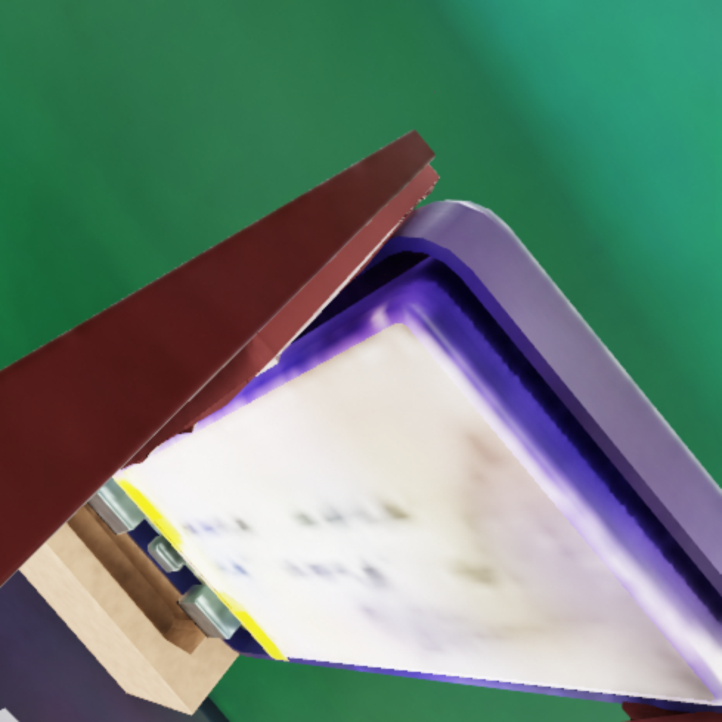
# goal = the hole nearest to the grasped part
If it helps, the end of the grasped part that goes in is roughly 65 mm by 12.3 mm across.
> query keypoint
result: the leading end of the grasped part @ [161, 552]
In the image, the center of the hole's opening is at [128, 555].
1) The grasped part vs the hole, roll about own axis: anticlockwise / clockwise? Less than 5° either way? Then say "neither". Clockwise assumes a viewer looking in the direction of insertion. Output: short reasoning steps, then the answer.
Across its leading end, its midline runs from [86, 467] to [235, 635]
Matched to the hole, that would run from [86, 467] to [234, 636]
So it's rolled about 0°
Final answer: neither

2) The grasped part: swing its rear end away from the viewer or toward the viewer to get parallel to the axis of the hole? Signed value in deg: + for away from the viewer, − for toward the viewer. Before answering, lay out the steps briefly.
If it were straight, the grasped part would be seen about 24° from end-on
It's seen about 20° from end-on
Its rear end leans 24 - 20 = 4° toward the viewer, so its leading end points away from the viewer
Final answer: 4

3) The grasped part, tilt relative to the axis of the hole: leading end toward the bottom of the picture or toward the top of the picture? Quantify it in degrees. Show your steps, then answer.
Leading end at [161, 552]
50 mm back along its center line: [246, 535]
If it were straight, that would be at [261, 544]
The difference has a component of 9.5 px toward the top of the picture
At about 5.15 px/mm, that's 9.5 / 5.15 = 1.8 mm
Its rear end leans asin(1.8 / 50) = 2° that way, so its leading end points toward the bottom of the picture
Final answer: 2° down
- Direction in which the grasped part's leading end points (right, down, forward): [-0.44, 0.30, 0.84]
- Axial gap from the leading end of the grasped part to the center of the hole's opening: 24.3 mm
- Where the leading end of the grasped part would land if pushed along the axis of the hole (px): [127, 555]
